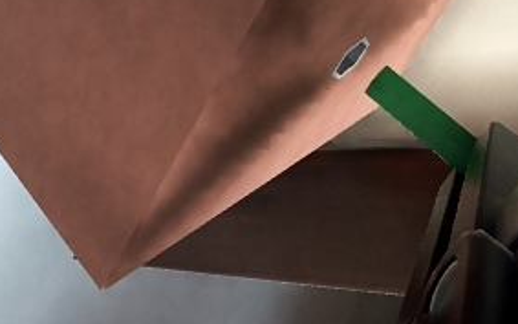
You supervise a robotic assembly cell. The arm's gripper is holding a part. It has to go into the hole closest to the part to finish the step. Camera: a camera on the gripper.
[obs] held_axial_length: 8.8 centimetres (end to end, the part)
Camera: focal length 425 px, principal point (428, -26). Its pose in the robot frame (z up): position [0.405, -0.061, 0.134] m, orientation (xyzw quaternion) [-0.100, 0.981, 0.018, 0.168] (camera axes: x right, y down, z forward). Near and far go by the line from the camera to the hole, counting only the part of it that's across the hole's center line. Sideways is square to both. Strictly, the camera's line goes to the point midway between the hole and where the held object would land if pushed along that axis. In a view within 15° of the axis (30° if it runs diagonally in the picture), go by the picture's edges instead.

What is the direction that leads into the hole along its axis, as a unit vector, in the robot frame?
[0.92, -0.39, 0.00]

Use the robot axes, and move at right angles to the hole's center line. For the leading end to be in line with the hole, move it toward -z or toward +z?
+z

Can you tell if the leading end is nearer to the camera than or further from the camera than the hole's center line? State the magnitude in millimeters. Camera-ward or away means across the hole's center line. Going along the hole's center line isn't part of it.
2.1 mm further

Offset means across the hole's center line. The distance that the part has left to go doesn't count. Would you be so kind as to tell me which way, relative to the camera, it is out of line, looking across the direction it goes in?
Away from the camera

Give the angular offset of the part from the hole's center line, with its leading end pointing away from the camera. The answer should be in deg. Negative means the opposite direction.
-5
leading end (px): (375, 79)
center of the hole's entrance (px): (351, 58)
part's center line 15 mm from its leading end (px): (434, 128)
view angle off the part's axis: 83 degrees
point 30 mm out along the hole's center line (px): (471, 161)
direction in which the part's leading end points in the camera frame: [-0.78, -0.59, 0.18]
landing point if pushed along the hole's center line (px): (353, 60)
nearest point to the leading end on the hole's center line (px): (373, 77)
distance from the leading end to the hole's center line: 2.1 mm
